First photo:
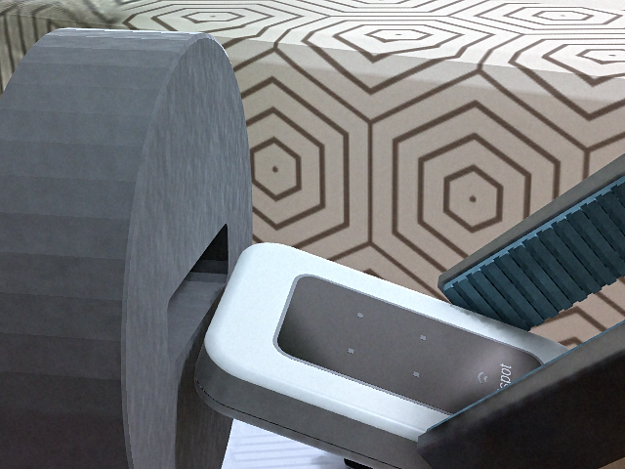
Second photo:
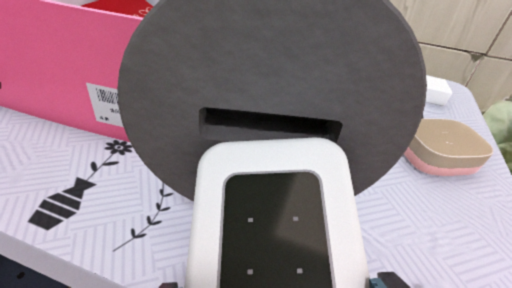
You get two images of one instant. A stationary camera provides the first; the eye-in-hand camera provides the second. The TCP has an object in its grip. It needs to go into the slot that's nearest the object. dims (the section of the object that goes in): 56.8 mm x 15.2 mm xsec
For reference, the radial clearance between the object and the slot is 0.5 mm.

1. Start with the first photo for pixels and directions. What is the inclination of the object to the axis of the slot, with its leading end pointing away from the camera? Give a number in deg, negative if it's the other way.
-10
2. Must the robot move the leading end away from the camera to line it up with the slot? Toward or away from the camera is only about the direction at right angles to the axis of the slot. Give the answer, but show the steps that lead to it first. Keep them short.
The first photo: leading end at (217, 310), slot at (200, 289)
The second photo: leading end at (271, 146), slot at (269, 130)
Let g be the gap along the axis, d the offset away from the first photo's camera, and s the offset downward in the first photo
s ≈ 4.7 mm
In the first photo it looks 4.2 mm out along the axis: 0.97 g + 0.24 d = 4.2
In the second photo it looks 0.3 mm across the axis (right is positive): 0.85 d - 0.53 s = 0.3
Solving: g = 3.5 mm, d = 3.3 mm
So: no
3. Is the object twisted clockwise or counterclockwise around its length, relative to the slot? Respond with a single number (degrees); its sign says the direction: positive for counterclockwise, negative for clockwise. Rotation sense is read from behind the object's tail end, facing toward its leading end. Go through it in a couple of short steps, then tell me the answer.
Across its leading end, its midline runs from (210, 332) to (224, 288)
Matched to the slot, that would run from (208, 334) to (225, 285)
So it's rolled about 11° counterclockwise
So: 11
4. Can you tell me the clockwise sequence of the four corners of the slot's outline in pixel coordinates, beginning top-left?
(227, 219), (228, 279), (168, 371), (166, 302)
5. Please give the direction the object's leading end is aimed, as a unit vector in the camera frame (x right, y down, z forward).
[-0.94, -0.34, 0.00]
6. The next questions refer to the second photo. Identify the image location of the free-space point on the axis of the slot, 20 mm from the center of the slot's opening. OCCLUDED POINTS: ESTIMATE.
(270, 164)
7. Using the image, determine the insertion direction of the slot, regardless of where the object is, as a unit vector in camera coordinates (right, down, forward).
[0.01, -0.64, 0.77]
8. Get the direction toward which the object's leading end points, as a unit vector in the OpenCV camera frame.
[0.00, -0.85, 0.52]
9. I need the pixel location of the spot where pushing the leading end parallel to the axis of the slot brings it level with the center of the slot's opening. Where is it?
(270, 140)
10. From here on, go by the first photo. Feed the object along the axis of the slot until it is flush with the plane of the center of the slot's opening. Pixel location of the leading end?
(202, 309)
